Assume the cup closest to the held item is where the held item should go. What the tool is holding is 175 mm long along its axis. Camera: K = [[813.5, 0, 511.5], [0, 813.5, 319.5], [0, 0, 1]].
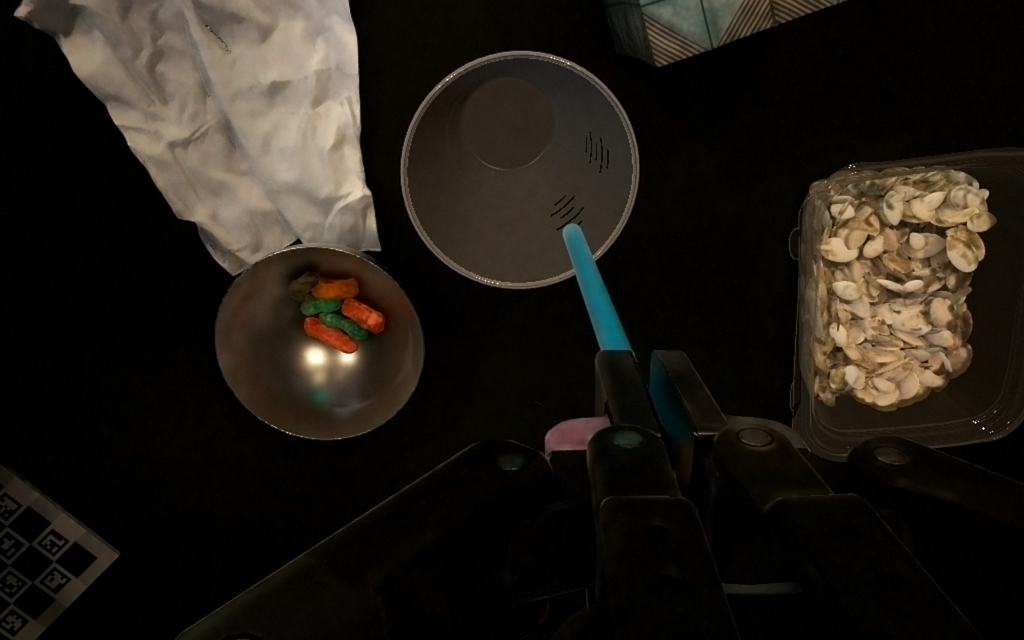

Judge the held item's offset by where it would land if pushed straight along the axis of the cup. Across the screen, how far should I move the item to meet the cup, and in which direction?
17.3 mm to the left

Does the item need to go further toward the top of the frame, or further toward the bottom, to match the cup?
Further toward the top

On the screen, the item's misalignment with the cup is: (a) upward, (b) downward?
(b) downward

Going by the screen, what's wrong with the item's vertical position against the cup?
It's low
